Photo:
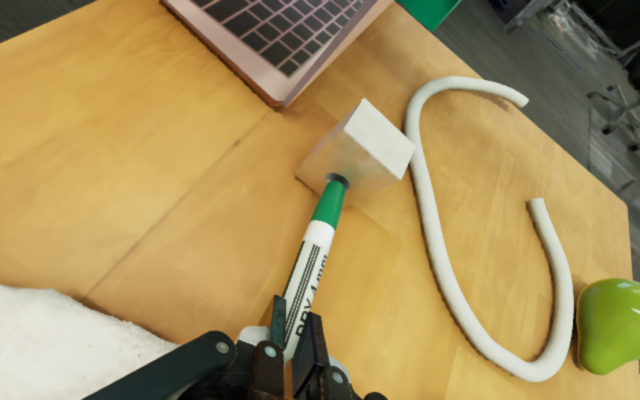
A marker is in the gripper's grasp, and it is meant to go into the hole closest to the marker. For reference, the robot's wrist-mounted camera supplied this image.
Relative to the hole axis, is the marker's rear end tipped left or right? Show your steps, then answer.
Leading end at [336, 185]
50 mm back along its center line: [312, 249]
If it were straight, that would be at [302, 244]
The difference has a component of 11.5 px right
At about 1.64 px/mm, that's 11.5 / 1.64 = 7.0 mm
Its rear end leans asin(7.0 / 50) = 8° that way, so its leading end points left
Answer: Right
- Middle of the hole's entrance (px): [337, 182]
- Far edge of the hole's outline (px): [333, 188]
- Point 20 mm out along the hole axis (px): [324, 204]
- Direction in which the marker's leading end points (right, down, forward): [0.32, -0.80, 0.50]
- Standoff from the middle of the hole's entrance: 1.7 mm
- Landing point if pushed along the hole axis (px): [337, 184]
